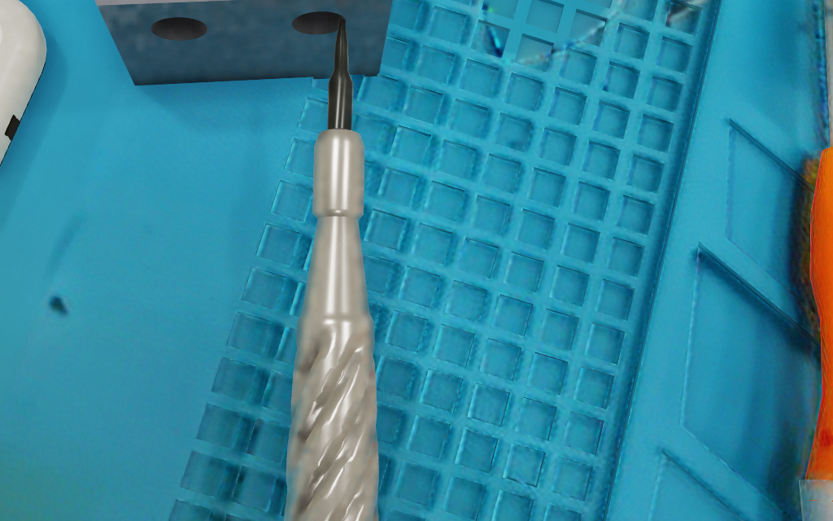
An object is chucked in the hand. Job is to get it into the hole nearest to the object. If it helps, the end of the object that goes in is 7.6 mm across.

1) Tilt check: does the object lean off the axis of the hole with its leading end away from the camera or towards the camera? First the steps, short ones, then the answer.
If it were straight, the object would be seen about 66° from end-on
It's seen about 69° from end-on
Its back end leans 69 - 66 = 3° away from the camera, so its leading end points towards the camera
So: Towards

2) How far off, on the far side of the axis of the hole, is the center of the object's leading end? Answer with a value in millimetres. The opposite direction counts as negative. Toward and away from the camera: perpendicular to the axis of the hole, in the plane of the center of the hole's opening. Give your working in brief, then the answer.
Leading end at (342, 20), hole at (319, 23)
Gap along the axis ≈ 1.1 mm
Pushed straight in, it lands at (341, 13)
Its miss has a component of 8.5 px towards the camera
Scale that way ≈ 2.76 px/mm
Offset = 8.5 / 2.76 = 3.1 mm
So: -3.1

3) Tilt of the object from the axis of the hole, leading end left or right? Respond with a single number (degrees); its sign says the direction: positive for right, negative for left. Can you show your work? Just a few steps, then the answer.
Leading end at (342, 20)
50 mm back along its center line: (335, 348)
If it were straight, that would be at (369, 345)
The difference has a component of 34.6 px left
At about 6.92 px/mm, that's 34.6 / 6.92 = 5.0 mm
Its back end leans asin(5.0 / 50) = 6° that way, so its leading end points right
So: 6
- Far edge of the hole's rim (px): (320, 34)
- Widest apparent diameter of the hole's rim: 54 px
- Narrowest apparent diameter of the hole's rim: 23 px
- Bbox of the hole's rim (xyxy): [291, 11, 346, 34]
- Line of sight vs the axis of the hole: 66 degrees
